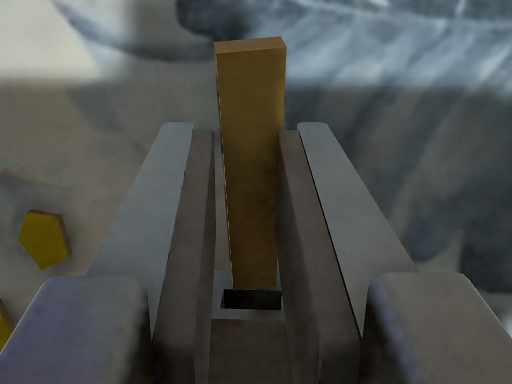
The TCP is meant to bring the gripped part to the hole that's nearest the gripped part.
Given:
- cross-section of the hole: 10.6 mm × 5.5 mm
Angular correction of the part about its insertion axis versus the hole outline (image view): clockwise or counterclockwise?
clockwise
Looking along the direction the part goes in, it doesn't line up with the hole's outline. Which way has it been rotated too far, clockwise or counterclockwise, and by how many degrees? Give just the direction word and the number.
counterclockwise 14
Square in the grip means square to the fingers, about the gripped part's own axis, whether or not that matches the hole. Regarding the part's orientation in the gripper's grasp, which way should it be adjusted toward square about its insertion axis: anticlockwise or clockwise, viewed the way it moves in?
Clockwise
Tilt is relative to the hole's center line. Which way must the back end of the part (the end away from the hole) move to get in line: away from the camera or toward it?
Away from the camera
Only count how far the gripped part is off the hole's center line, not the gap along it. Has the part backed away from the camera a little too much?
Yes
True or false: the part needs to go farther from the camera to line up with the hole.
False
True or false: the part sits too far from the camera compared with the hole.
True
